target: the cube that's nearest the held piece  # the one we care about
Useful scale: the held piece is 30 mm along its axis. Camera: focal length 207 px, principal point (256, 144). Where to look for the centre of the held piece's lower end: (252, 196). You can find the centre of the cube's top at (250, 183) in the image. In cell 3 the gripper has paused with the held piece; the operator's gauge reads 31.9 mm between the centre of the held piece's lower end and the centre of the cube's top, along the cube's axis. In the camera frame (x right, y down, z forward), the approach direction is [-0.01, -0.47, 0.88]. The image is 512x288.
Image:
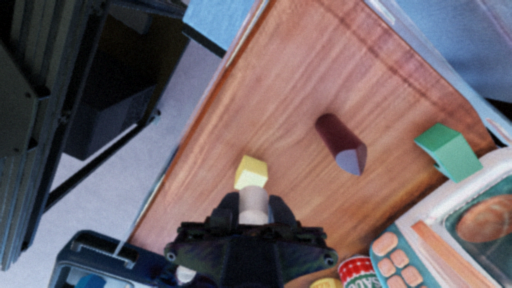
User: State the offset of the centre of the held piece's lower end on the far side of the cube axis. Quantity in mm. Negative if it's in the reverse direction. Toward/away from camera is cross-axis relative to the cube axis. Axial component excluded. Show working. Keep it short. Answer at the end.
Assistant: Leading end at (252, 196), cube at (250, 183)
Gap along the axis ≈ 31.9 mm
Pushed straight on, it lands at (253, 176)
Its miss has a component of 6.8 px to the near side
Scale that way ≈ 0.73 px/mm
Offset = 6.8 / 0.73 = 9.3 mm
Answer: -9.3
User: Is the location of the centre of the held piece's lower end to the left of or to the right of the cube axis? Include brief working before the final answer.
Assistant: Leading end at (252, 196), cube at (250, 183)
Gap along the axis ≈ 31.9 mm
Pushed straight on, it lands at (253, 176)
Its miss has a component of 2.1 px right
Scale that way ≈ 0.91 px/mm
Offset = 2.1 / 0.91 = 2.3 mm
Answer: right
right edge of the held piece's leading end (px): (268, 197)
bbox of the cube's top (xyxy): [233, 168, 268, 196]
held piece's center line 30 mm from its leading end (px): (252, 222)
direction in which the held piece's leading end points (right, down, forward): [0.00, -0.49, 0.87]
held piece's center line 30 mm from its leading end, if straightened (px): (252, 221)
